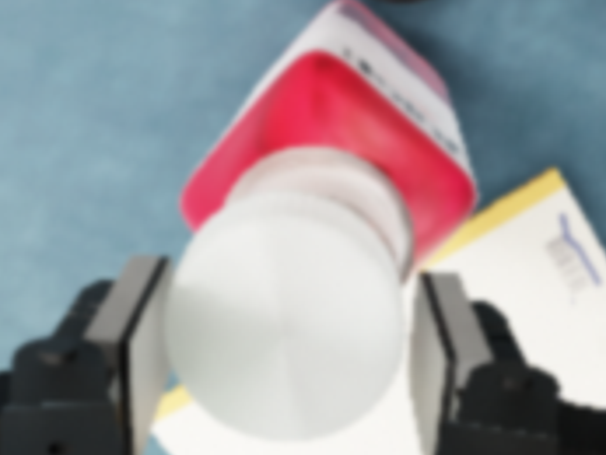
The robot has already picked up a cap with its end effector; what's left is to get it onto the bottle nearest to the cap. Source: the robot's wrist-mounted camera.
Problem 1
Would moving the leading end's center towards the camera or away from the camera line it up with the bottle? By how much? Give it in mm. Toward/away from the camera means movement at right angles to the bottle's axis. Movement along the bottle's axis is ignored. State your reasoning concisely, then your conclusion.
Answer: Leading end at (288, 299), bottle at (307, 280)
Gap along the axis ≈ 4.8 mm
Pushed straight on, it lands at (291, 289)
Its miss has a component of 11.7 px away from the camera
Scale that way ≈ 4.92 px/mm
Offset = 11.7 / 4.92 = 2.4 mm
Answer: towards, 2.4 mm

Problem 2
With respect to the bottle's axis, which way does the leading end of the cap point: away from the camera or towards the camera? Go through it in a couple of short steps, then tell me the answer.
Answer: If it were straight, the cap would be seen about 25° from end-on
It's seen about 19° from end-on
Its tail end leans 25 - 19 = 6° towards the camera, so its leading end points away from the camera
Answer: away

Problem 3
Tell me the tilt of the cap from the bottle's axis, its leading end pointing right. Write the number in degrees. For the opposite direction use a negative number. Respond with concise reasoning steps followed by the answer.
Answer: Leading end at (288, 299)
10 mm back along its center line: (286, 319)
If it were straight, that would be at (283, 323)
The difference has a component of 2.5 px right
At about 5.87 px/mm, that's 2.5 / 5.87 = 0.4 mm
Its tail end leans asin(0.4 / 10) = 2° that way, so its leading end points left
Answer: -2

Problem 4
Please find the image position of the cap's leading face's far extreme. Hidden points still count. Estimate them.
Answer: (267, 400)

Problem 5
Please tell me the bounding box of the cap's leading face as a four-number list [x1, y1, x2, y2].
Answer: [177, 189, 400, 401]

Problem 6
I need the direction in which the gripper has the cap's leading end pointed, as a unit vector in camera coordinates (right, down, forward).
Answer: [-0.03, -0.20, 0.98]

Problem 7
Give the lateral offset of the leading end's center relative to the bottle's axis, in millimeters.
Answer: 3.5 mm
